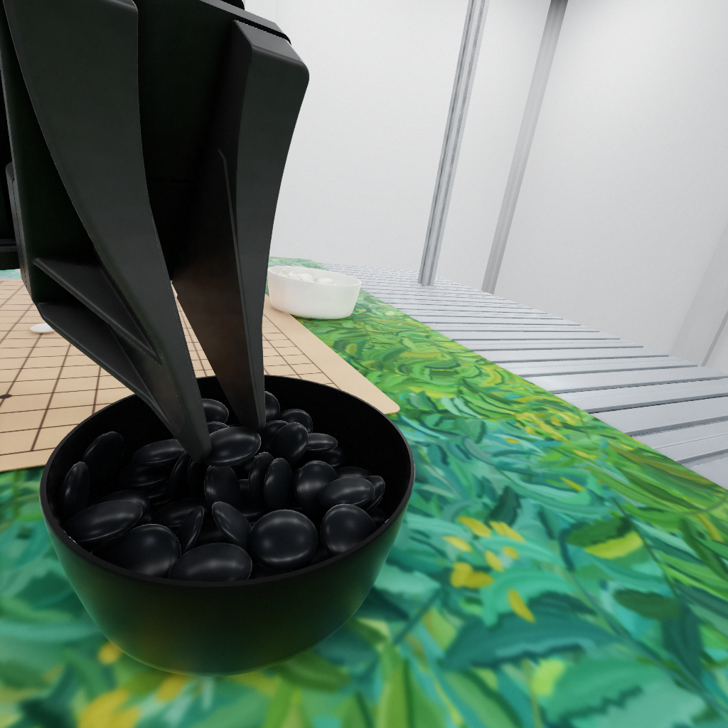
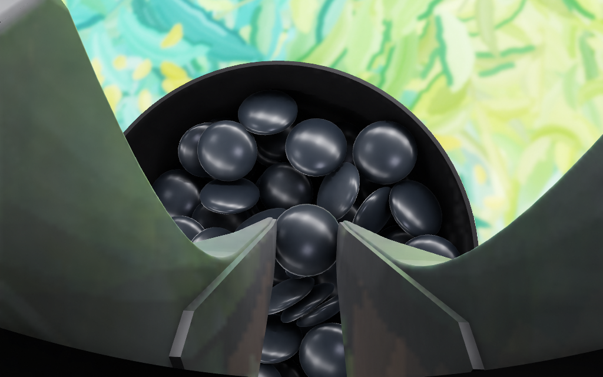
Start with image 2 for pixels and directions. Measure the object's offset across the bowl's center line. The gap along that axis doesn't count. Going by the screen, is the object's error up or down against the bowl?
The error is up on the screen.
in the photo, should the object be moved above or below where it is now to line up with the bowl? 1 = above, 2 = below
2
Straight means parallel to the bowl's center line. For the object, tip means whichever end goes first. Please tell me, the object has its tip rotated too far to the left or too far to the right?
Too far to the left.
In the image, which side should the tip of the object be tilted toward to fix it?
Right
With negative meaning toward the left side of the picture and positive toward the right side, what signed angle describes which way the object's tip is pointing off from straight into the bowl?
-8°
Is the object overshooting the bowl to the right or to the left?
right
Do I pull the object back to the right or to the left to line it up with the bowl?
left
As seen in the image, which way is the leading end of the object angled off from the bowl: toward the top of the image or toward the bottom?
top
